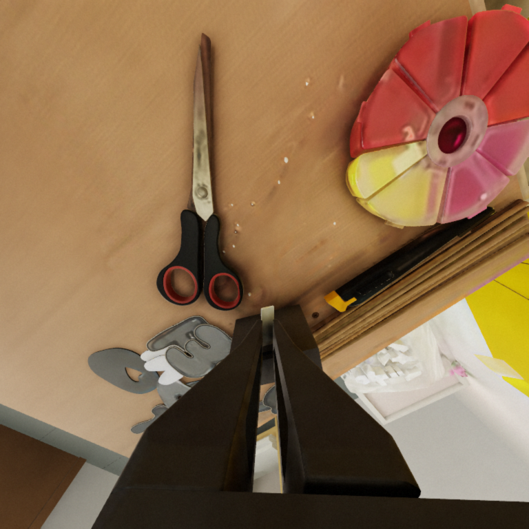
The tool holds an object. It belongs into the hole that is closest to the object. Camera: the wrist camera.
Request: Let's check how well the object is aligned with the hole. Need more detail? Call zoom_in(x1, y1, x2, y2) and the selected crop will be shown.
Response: zoom_in(200, 290, 300, 390)
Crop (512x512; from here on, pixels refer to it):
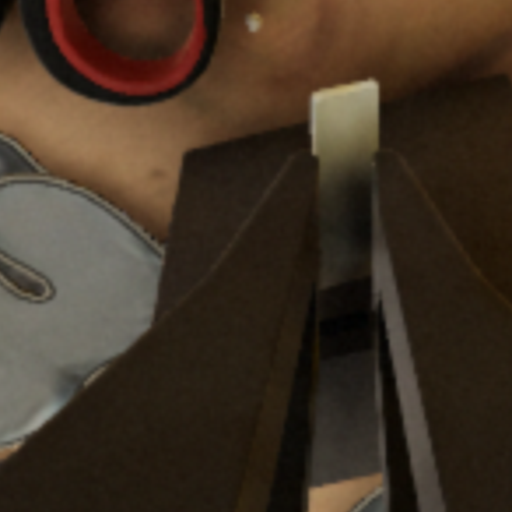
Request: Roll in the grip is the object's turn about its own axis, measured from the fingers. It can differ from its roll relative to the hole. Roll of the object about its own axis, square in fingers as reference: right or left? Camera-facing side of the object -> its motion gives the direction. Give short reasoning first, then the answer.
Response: Across its leading end, its midline runs from (315, 286) to (377, 270)
Square in the fingers, that would run from (314, 278) to (378, 278)
So it's rolled about 17° right
Answer: right
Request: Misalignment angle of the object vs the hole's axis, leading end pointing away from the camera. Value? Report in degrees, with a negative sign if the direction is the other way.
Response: +4
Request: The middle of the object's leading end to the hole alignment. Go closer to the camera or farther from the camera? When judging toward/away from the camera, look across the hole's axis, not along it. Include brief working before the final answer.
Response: Leading end at (346, 278), hole at (333, 326)
Gap along the axis ≈ 2.6 mm
Pushed straight in, it lands at (351, 293)
Its miss has a component of 23.3 px farther from the camera
Scale that way ≈ 6.16 px/mm
Offset = 23.3 / 6.16 = 3.8 mm
Answer: closer
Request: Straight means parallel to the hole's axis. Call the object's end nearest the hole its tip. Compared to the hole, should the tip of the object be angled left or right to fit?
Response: Right.
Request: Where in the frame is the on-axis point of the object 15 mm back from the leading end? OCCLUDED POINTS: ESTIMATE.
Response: (345, 187)
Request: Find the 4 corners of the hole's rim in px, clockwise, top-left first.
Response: (297, 326), (367, 309), (369, 325), (297, 342)
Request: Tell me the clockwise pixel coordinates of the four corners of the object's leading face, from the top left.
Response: (314, 281), (375, 266), (379, 275), (317, 290)
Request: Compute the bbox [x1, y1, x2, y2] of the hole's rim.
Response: [297, 309, 369, 342]
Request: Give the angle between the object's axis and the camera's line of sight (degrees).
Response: 43
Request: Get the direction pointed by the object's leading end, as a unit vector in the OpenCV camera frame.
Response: [0.02, 0.93, 0.35]
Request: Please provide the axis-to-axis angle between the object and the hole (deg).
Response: 13
